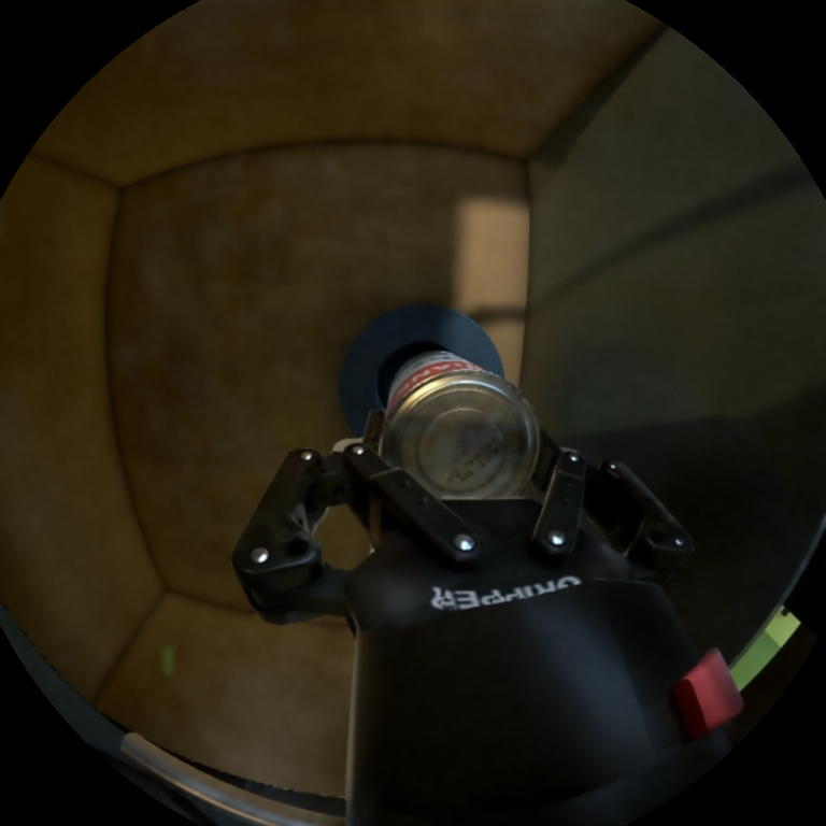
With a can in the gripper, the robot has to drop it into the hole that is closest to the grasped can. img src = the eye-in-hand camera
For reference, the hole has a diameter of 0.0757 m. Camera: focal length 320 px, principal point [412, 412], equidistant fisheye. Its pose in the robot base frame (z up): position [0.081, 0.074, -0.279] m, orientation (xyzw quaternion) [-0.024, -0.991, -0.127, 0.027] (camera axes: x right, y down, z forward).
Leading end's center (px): [437, 399]
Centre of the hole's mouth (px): [423, 390]
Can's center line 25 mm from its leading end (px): [440, 407]
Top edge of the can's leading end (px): [437, 351]
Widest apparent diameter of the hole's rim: 96 px
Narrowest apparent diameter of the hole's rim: 94 px
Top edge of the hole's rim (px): [424, 341]
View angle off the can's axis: 14°
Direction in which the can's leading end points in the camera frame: [-0.03, -0.26, 0.97]
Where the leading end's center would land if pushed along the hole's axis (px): [436, 398]
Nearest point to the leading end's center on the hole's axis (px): [424, 390]
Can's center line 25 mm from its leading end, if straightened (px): [441, 407]

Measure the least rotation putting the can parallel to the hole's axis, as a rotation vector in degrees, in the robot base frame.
[0, -2, 0]

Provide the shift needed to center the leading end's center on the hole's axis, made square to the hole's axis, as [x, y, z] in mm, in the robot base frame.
[9.8, -7.3, 0.0]

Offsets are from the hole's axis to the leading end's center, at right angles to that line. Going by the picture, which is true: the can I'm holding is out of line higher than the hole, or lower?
lower

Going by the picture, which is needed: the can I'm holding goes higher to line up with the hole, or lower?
higher

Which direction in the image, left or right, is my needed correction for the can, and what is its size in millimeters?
Left, 10 mm

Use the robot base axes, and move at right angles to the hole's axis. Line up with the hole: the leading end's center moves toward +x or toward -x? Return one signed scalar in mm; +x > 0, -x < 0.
10
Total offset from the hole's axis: 12 mm
